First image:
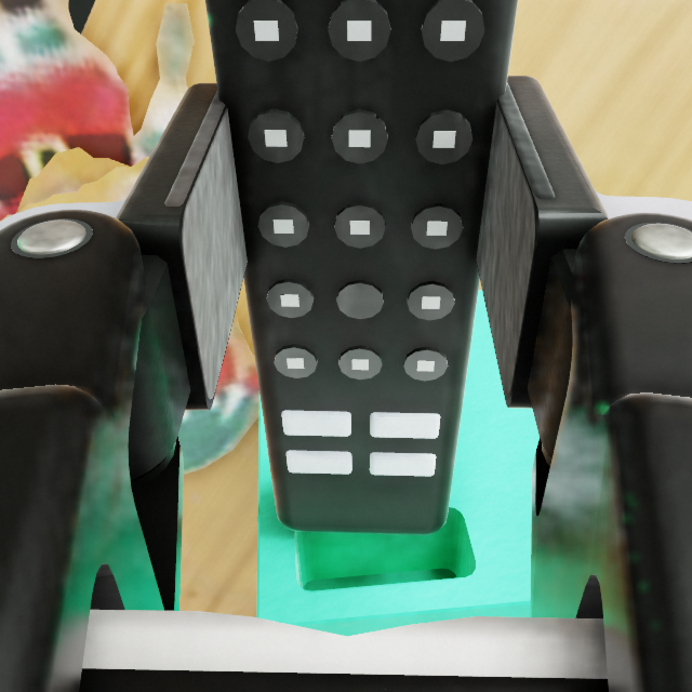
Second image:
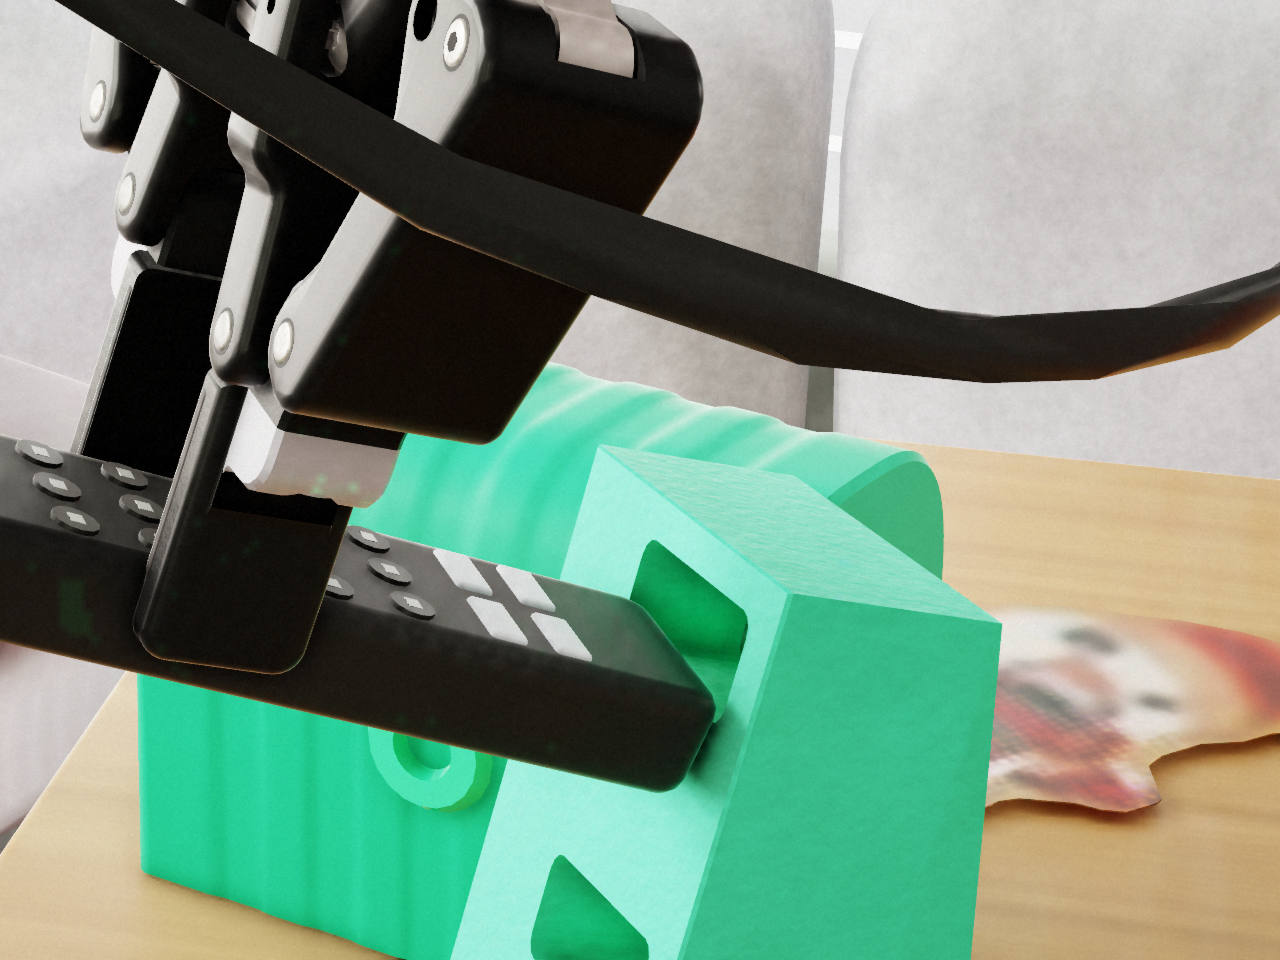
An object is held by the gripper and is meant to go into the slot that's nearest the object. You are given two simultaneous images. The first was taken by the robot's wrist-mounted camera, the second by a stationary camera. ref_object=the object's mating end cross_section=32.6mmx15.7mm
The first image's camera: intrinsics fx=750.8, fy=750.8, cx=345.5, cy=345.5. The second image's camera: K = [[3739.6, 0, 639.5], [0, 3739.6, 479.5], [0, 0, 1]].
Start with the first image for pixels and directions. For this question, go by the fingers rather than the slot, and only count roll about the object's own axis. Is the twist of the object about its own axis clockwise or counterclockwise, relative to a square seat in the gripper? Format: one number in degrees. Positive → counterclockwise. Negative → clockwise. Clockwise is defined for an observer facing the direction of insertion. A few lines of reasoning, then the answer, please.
Across its leading end, its midline runs from (287, 503) to (437, 507)
Square in the fingers, that would run from (287, 504) to (437, 506)
So it's rolled about 1° clockwise
Final answer: -1

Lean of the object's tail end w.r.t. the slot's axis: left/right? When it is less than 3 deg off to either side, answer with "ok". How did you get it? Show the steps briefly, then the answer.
Leading end at (362, 505)
50 mm back along its center line: (361, 314)
If it were straight, that would be at (356, 294)
The difference has a component of 5.2 px right
At about 6.46 px/mm, that's 5.2 / 6.46 = 0.8 mm
Its tail end leans asin(0.8 / 50) = 1° that way, so its leading end points left
Final answer: ok

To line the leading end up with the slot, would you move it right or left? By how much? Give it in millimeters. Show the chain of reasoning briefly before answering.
Leading end at (362, 505), slot at (383, 546)
Gap along the axis ≈ 1.2 mm
Pushed straight in, it lands at (362, 509)
Its miss has a component of 20.3 px left
Scale that way ≈ 5.16 px/mm
Offset = 20.3 / 5.16 = 3.9 mm
Final answer: Right, 3.9 mm

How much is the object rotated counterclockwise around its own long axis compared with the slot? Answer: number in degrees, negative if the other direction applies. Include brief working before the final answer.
Across its leading end, its midline runs from (287, 503) to (437, 507)
Matched to the slot, that would run from (287, 511) to (436, 499)
So it's rolled about 7° clockwise
Final answer: -7

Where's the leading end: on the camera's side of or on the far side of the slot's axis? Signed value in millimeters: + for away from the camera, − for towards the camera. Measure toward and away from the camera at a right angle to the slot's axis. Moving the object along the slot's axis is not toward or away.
9.2

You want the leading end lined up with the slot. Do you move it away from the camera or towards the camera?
Towards

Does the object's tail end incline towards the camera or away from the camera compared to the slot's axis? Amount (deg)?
Towards, 6 deg

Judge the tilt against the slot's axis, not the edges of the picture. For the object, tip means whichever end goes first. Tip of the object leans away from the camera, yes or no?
Yes

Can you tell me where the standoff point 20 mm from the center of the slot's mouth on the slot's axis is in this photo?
(383, 474)

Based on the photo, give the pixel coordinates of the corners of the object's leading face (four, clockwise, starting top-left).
(291, 472), (436, 476), (439, 540), (283, 535)

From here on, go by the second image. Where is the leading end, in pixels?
(665, 699)

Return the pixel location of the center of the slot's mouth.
(682, 629)

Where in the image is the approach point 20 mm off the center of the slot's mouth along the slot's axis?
(556, 612)

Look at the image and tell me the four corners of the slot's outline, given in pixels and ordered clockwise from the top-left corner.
(648, 533), (752, 617), (718, 729), (617, 640)

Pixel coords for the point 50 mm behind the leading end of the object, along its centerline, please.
(350, 622)

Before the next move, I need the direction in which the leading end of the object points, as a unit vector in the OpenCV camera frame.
[0.84, 0.23, 0.50]

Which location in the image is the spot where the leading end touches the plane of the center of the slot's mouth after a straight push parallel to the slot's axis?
(673, 700)

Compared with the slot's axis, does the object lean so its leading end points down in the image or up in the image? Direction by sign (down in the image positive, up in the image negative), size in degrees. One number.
6

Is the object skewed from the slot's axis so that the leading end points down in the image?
Yes
